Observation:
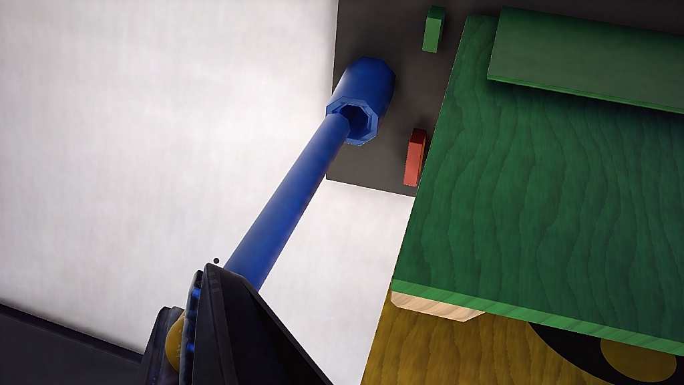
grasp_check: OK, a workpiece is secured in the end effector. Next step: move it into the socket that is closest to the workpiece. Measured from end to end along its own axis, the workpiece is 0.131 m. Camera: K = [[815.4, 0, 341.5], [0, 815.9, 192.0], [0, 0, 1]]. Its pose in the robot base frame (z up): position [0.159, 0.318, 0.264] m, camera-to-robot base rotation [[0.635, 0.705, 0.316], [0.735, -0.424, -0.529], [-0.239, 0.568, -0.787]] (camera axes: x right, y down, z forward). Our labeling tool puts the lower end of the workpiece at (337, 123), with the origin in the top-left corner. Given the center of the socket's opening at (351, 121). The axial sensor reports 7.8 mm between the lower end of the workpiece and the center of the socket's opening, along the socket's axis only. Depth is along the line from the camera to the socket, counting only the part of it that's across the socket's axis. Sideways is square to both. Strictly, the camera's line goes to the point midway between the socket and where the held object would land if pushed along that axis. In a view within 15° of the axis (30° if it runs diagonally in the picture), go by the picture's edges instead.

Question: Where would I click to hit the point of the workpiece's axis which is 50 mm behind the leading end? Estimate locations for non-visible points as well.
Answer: (299, 185)
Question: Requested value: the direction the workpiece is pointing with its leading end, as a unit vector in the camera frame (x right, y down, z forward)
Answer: [0.20, -0.41, 0.89]
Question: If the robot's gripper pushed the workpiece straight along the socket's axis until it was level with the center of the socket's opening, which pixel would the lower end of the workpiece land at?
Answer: (343, 111)
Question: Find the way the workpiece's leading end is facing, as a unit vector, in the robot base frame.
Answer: [0.12, -0.15, -0.98]
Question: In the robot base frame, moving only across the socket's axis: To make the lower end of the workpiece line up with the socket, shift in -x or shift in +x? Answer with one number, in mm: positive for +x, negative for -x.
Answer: 4.2
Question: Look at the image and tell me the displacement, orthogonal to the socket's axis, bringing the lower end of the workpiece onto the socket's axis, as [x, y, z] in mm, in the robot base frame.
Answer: [4.2, -0.1, 0.0]
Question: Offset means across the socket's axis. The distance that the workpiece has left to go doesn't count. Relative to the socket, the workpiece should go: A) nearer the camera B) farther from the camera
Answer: B
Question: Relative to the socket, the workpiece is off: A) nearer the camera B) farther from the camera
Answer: A
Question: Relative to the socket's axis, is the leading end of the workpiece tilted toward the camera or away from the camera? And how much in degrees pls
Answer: away, 11 deg
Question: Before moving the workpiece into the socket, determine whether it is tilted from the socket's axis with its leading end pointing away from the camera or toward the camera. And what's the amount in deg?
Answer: away, 11 deg
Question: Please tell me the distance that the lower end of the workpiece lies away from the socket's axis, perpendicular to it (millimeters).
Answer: 4.2 mm
